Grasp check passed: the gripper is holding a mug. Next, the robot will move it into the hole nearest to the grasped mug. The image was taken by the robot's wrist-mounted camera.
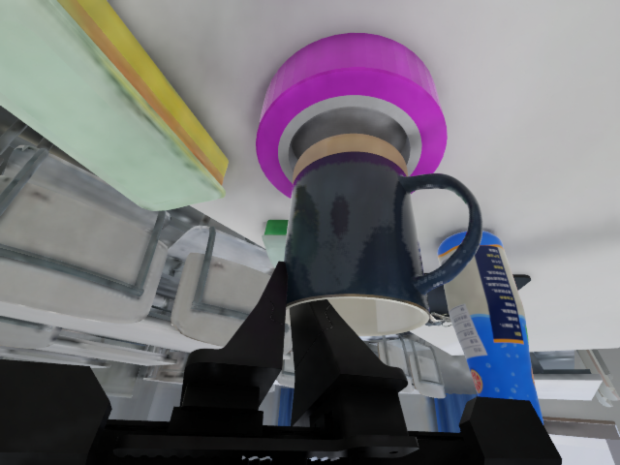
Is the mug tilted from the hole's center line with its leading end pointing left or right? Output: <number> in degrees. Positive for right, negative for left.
0
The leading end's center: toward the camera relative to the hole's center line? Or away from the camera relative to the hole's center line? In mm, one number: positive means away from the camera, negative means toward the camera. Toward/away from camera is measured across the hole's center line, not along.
9.0
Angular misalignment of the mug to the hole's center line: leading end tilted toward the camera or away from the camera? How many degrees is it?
toward, 1°
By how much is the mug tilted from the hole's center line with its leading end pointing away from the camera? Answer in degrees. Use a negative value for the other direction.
-1
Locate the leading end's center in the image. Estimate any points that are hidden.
(348, 174)
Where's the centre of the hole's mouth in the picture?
(347, 159)
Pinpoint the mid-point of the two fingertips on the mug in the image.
(289, 266)
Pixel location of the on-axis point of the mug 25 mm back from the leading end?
(349, 202)
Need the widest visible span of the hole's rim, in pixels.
122 px
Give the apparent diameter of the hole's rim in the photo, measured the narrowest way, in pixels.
90 px
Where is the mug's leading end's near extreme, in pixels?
(348, 131)
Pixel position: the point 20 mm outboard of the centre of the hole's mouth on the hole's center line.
(348, 181)
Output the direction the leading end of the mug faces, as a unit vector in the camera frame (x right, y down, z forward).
[0.05, -0.86, 0.51]
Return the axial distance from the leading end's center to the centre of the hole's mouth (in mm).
5.0 mm
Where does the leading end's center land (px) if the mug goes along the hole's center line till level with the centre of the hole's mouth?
(348, 169)
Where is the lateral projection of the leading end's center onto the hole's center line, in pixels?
(347, 165)
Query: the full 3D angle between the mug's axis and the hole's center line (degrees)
1°
